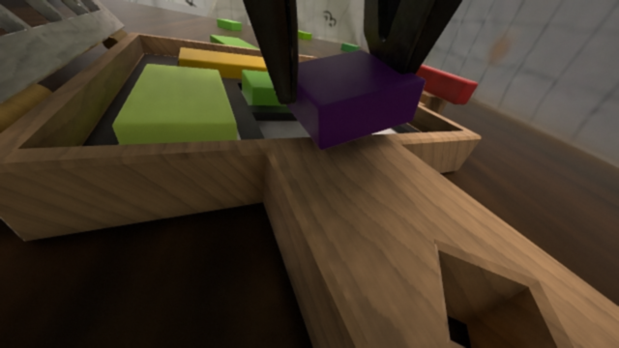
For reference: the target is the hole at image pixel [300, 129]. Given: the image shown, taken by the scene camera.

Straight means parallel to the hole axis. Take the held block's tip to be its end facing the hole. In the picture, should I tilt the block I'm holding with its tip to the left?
Yes

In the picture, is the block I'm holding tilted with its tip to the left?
No

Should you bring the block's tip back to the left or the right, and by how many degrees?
The left, 12°

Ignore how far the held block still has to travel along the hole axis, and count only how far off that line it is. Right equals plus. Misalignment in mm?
12.2 mm

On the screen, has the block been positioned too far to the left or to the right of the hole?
It has been positioned too far to the right.

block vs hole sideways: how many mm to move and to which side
12.2 mm, left

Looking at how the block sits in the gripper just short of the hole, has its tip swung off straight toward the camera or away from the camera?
Its tip has swung 10° away from the camera.

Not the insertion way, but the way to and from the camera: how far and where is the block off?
11.4 mm too close to the camera
